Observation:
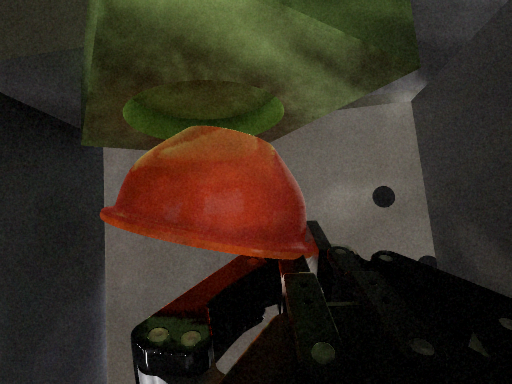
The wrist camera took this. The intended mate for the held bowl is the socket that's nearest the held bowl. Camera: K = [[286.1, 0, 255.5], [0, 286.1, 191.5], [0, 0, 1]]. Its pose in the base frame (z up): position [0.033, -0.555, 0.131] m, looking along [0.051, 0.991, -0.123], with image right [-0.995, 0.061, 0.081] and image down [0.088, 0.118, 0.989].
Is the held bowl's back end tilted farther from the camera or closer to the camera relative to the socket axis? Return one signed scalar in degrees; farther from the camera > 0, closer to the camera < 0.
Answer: 5

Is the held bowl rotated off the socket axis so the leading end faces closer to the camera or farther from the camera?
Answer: Closer

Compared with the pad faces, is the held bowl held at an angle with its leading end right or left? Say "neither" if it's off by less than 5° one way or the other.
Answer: Right

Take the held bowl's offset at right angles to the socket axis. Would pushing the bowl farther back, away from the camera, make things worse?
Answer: Yes

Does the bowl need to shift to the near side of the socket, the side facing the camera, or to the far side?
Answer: near

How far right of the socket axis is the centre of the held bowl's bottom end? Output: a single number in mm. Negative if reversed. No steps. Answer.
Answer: 11.7

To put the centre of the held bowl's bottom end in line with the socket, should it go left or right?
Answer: Left

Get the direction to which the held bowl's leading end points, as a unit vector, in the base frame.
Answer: [-0.27, -0.04, -0.96]

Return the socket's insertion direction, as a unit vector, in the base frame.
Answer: [0.00, 0.00, -1.00]

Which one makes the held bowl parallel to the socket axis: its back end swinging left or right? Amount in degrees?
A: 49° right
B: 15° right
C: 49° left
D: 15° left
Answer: B

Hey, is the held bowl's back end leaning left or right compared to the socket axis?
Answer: Left
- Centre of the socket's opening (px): [207, 119]
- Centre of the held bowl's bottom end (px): [230, 140]
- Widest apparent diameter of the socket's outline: 160 px
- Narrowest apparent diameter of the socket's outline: 63 px
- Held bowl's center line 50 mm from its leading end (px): [212, 229]
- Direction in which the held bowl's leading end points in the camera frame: [0.19, -0.98, 0.07]
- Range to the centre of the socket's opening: 15.6 cm
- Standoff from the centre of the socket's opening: 9.2 mm
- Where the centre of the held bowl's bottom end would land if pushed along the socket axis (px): [229, 124]
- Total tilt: 16°
